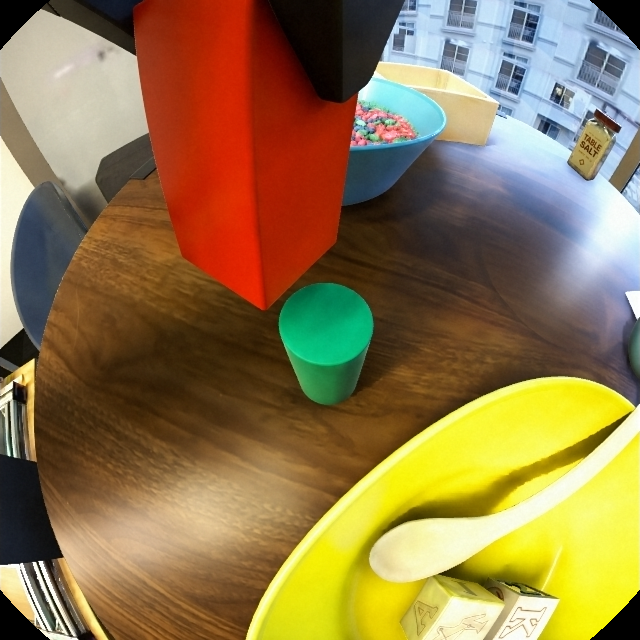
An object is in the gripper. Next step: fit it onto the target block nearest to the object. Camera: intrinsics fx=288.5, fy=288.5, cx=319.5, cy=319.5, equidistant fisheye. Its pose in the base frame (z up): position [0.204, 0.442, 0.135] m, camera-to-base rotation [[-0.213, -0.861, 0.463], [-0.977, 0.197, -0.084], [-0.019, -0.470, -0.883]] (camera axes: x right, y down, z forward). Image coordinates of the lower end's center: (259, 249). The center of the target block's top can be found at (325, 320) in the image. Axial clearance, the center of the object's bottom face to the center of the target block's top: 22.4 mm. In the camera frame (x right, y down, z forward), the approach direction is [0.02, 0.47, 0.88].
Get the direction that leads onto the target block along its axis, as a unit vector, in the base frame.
[0.00, 0.00, -1.00]

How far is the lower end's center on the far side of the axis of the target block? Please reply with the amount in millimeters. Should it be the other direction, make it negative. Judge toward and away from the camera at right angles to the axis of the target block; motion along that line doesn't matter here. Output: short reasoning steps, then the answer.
Lower end at (259, 249), target block at (325, 320)
Gap along the axis ≈ 22.4 mm
Pushed straight on, it lands at (272, 296)
Its miss has a component of 32.2 px away from the camera
Scale that way ≈ 2.82 px/mm
Offset = 32.2 / 2.82 = 11.4 mm
Final answer: 11.4

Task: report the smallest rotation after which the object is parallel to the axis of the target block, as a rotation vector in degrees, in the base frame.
[-8, -7, 0]

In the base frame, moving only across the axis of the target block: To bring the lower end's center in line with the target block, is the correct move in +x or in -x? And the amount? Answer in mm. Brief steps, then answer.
Move right ≈ 14.8 mm, along [-0.04, -1.00, 0.00]
Move away from the camera ≈ -11.4 mm, along [1.00, -0.04, 0.00]
x: 14.8 × -0.04 + -11.4 × 1.0 = -12.0 mm
Final answer: 12.0 mm -x

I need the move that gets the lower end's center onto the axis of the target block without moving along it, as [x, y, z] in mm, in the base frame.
[-12.0, -14.4, 0.0]

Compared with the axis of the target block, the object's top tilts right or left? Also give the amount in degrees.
8° right

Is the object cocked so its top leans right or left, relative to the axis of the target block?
right

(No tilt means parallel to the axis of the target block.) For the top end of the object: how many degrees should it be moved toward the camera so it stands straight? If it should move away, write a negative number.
+7°

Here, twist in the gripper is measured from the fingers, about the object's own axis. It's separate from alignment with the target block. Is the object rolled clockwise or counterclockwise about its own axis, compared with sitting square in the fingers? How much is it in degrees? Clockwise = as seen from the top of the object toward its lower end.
0°

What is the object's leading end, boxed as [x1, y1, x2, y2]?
[179, 206, 338, 313]

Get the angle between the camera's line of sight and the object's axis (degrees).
51

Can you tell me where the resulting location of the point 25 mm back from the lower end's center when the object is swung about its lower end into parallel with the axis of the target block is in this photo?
(237, 164)

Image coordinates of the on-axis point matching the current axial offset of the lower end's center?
(325, 274)
